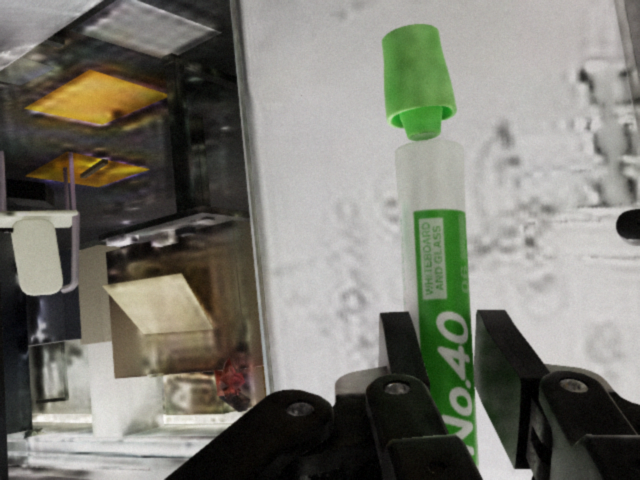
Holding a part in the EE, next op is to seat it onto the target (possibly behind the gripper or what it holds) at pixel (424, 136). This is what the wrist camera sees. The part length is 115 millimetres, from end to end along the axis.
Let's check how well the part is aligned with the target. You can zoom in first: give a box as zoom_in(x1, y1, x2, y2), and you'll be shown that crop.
zoom_in(330, 120, 500, 290)
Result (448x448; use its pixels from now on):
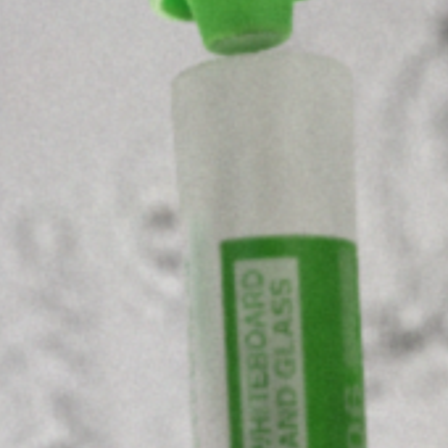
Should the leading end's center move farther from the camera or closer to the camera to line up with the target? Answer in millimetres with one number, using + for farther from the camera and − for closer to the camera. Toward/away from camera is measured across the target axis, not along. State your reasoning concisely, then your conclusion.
Leading end at (260,76), target at (248,43)
Gap along the axis ≈ 2.8 mm
Pushed straight on, it lands at (256,49)
Its miss has a component of 7.1 px farther from the camera
Scale that way ≈ 2.64 px/mm
Offset = 7.1 / 2.64 = 2.7 mm
Answer: -2.7
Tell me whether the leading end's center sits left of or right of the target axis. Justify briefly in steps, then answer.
Leading end at (260,76), target at (248,43)
Gap along the axis ≈ 2.8 mm
Pushed straight on, it lands at (256,49)
Its miss has a component of 6.9 px right
Scale that way ≈ 10.0 px/mm
Offset = 6.9 / 10.0 = 0.7 mm
Answer: Right
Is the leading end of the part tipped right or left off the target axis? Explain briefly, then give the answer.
Leading end at (260,76)
30 mm back along its center line: (274,367)
If it were straight, that would be at (300,366)
The difference has a component of 25.6 px left
At about 10.19 px/mm, that's 25.6 / 10.19 = 2.5 mm
Its tail end leans asin(2.5 / 30) = 5° that way, so its leading end points right
Answer: Right
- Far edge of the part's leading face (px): (263,100)
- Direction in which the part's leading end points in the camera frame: [-0.02, -0.99, 0.15]
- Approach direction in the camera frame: [-0.11, -0.98, 0.14]
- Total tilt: 5 degrees
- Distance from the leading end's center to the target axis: 2.8 mm
